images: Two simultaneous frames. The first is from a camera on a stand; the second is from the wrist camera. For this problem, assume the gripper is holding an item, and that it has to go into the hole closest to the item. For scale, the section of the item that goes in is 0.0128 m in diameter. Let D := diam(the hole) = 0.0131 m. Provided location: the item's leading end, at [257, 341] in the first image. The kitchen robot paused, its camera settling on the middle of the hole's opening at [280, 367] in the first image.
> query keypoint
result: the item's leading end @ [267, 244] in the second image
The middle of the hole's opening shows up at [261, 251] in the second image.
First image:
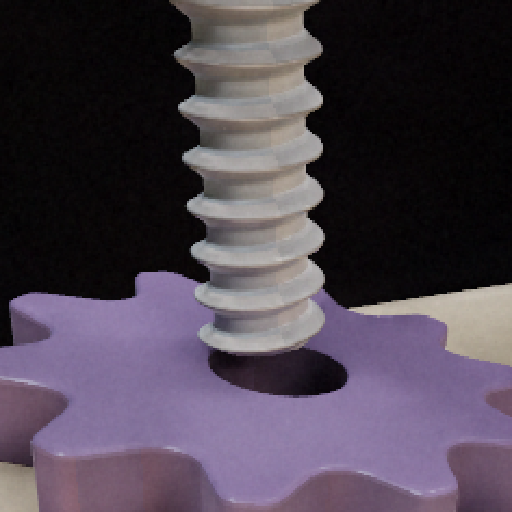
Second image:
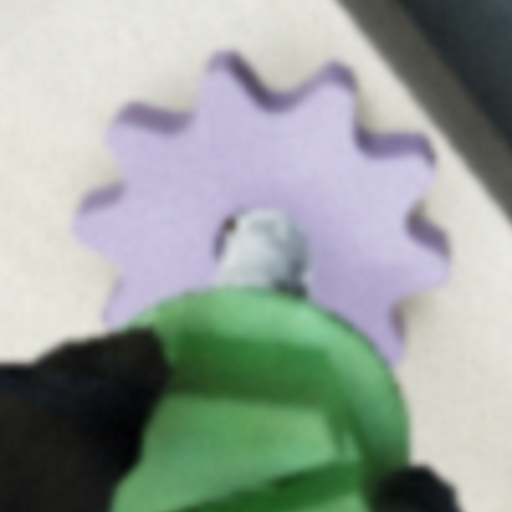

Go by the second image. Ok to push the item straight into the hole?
Not yet. Tilt the item's rear end 4 degrees to the far side, pivoting on its leading end. Move the item 0.6 mm left and 2.3 mm to the far side. Then guide it straight in.
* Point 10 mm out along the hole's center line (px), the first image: [283, 268]
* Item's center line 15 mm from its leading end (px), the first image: [249, 182]
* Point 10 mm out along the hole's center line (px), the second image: [254, 286]
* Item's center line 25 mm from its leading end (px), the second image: [253, 330]
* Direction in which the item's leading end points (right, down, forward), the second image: [0.03, -0.38, 0.93]
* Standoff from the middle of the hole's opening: 2.0 mm
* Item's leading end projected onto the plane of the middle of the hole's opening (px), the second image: [268, 237]
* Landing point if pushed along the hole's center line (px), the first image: [257, 360]
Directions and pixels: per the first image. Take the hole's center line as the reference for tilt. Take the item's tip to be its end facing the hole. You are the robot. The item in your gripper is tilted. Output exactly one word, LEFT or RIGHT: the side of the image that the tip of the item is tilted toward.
RIGHT
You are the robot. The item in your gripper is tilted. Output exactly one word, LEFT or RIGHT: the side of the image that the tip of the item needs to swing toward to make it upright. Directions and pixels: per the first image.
LEFT
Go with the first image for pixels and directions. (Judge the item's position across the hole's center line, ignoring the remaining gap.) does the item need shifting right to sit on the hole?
yes
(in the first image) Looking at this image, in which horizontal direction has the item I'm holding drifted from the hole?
To the left.
